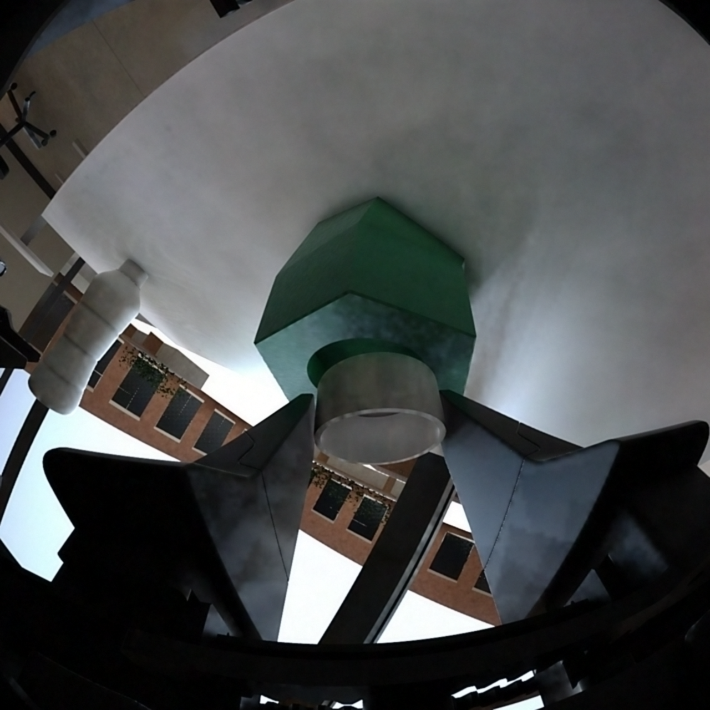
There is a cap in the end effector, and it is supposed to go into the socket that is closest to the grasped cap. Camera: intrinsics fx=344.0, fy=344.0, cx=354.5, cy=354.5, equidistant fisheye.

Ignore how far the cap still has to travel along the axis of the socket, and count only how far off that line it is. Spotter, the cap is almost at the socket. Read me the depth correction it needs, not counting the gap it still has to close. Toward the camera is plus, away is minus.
-1.1 mm
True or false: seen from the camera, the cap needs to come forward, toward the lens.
False
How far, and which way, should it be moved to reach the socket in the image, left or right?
3.4 mm left
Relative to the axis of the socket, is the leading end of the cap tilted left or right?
left
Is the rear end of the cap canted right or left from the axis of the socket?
right
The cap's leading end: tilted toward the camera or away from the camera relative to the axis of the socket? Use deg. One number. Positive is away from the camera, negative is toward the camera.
2
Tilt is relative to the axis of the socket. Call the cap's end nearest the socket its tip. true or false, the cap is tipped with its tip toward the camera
false
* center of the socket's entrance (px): (367, 377)
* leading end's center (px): (377, 386)
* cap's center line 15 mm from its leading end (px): (379, 428)
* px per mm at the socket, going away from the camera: 1.6
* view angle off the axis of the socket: 57°
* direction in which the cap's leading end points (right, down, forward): [-0.01, -0.78, 0.62]
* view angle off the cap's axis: 57°
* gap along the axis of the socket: 3.9 mm
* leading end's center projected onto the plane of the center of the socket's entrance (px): (377, 376)
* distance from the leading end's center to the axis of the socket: 3.6 mm
